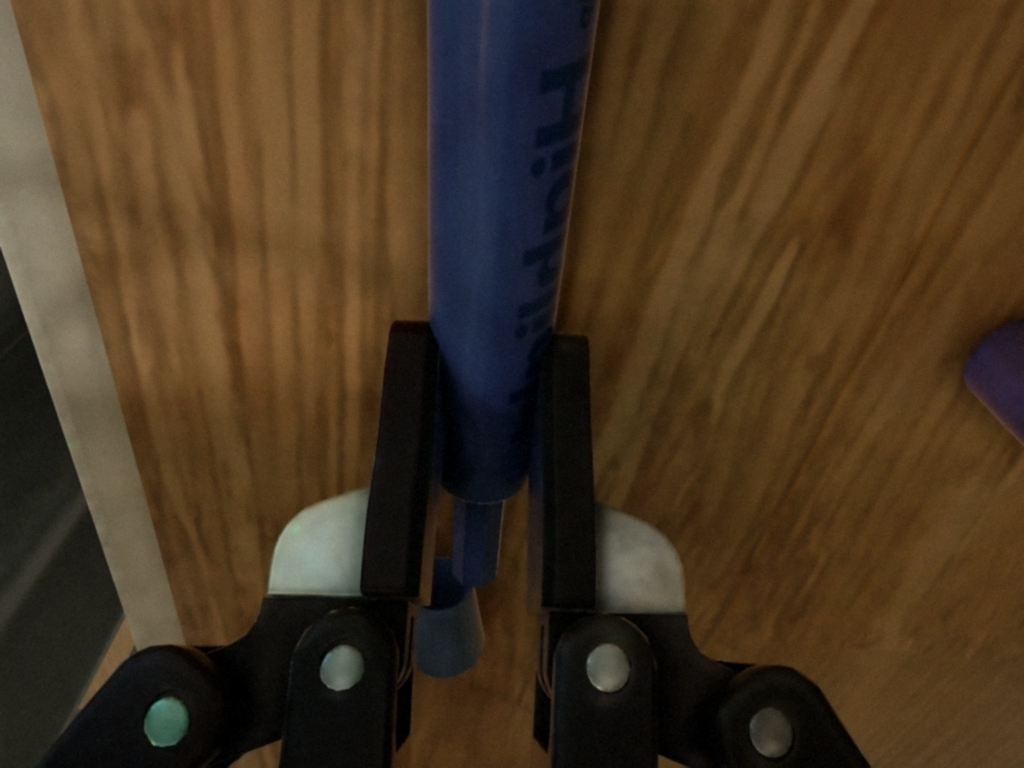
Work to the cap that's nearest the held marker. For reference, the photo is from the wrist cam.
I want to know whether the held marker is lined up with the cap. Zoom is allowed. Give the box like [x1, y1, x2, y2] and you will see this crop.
[280, 398, 650, 768]
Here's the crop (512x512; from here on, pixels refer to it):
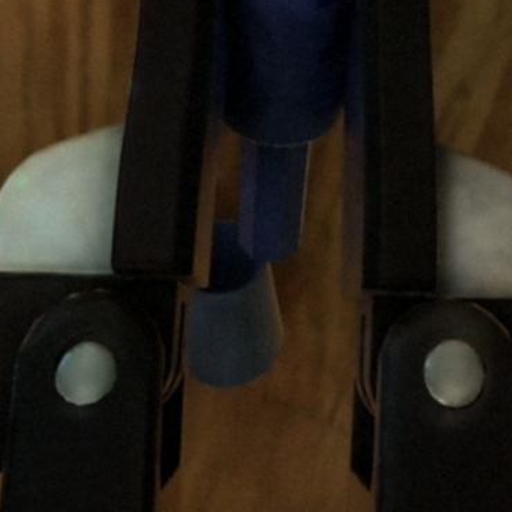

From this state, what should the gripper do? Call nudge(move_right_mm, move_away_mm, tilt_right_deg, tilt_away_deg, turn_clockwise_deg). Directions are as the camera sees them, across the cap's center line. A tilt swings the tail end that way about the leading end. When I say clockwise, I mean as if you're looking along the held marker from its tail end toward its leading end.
nudge(-7.5, 10.5, -4, 1, 0)
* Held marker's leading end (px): x=270, y=236
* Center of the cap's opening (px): x=220, y=256
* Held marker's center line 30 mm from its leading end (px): x=280, y=77
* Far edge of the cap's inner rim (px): x=218, y=222
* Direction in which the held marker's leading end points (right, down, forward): [-0.08, 0.80, 0.60]
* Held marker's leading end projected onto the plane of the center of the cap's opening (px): x=274, y=309
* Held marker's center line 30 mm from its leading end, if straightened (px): x=261, y=76
